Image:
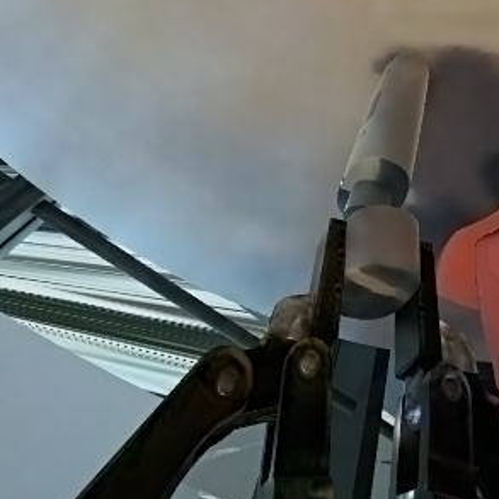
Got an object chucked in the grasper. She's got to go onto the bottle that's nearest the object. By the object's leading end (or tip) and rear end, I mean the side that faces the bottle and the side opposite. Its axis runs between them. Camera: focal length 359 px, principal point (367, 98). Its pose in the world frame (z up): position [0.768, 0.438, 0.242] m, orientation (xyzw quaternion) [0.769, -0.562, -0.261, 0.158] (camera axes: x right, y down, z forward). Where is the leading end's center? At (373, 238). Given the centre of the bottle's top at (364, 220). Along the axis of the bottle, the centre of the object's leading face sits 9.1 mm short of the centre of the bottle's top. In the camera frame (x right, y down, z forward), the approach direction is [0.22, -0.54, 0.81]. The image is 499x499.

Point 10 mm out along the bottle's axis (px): (358, 242)
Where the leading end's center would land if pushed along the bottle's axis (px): (378, 219)
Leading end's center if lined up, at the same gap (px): (358, 240)
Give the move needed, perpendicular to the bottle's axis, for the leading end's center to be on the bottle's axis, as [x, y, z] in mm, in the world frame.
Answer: [-3.9, 4.9, 0.0]
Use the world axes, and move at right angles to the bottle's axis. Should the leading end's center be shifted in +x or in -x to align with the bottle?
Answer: -x
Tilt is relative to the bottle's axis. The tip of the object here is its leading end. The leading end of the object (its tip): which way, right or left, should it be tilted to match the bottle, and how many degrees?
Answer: Right, 10°
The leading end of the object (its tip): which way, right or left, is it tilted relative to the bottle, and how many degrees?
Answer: Left, 10°
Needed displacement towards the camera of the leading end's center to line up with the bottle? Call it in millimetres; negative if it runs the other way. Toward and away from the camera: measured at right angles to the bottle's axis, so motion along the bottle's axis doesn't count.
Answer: -3.5
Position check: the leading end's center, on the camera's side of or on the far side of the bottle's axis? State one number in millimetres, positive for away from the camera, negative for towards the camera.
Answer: -3.5
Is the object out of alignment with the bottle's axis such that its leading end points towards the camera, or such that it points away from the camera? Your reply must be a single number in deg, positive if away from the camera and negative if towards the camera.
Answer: -5
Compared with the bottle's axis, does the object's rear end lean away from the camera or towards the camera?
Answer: Away
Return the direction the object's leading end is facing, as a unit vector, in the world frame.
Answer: [0.07, 0.18, -0.98]
